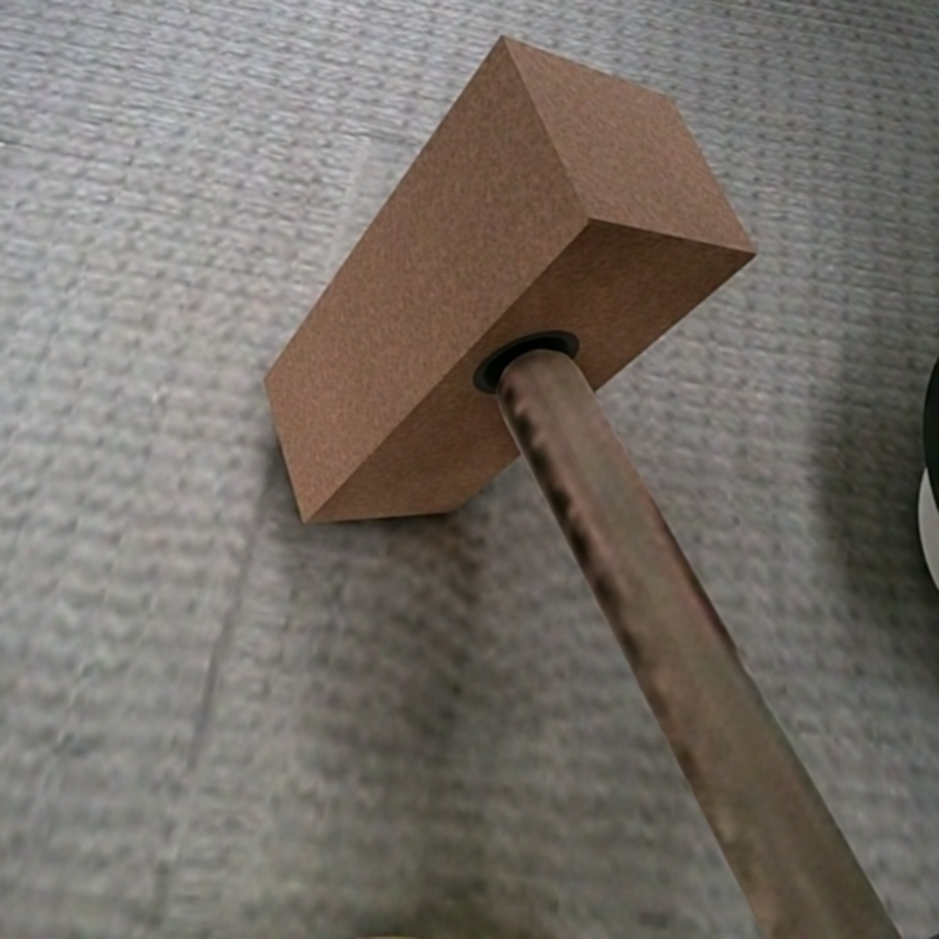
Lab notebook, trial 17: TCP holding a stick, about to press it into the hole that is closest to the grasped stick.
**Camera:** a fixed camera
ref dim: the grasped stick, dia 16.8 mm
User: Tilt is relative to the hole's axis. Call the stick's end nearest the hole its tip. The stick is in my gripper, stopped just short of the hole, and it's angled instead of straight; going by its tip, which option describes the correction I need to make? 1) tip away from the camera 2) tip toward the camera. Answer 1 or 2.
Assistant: 2
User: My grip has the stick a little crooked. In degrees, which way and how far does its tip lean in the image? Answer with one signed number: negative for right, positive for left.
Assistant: 4.7°
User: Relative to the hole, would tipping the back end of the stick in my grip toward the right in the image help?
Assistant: No
